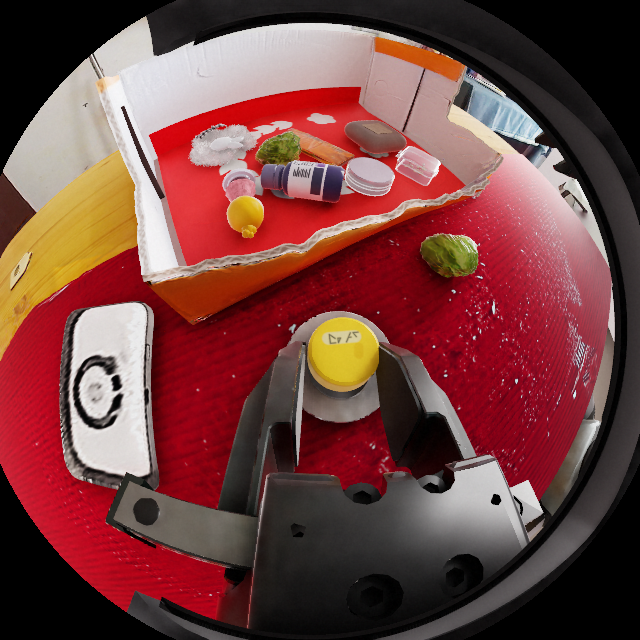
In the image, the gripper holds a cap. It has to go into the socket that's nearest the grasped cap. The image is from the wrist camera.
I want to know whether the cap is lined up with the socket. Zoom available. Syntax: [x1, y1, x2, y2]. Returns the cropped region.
[240, 310, 400, 470]
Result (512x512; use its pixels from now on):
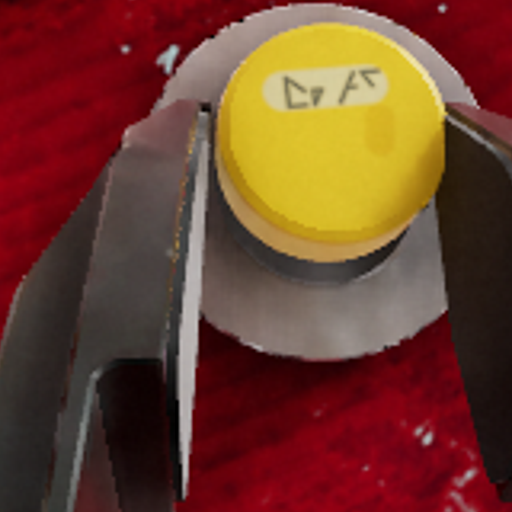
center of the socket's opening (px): (325, 175)
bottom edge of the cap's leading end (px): (328, 261)
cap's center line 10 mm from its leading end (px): (334, 130)
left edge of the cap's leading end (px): (215, 153)
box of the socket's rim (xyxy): [215, 70, 430, 285]
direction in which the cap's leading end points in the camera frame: [-0.04, 0.45, 0.89]
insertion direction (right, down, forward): [-0.09, 0.34, 0.94]
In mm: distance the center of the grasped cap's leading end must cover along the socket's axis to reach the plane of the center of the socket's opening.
Can't tell exactly from nearly end-on: probably 0 to 5 mm. A side view would settle it.
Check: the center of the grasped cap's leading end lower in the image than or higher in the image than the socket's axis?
higher
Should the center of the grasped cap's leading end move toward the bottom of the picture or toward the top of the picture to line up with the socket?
down
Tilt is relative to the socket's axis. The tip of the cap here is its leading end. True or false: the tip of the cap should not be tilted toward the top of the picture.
False
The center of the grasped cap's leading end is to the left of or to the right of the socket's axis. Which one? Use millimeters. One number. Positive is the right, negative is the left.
-0.5
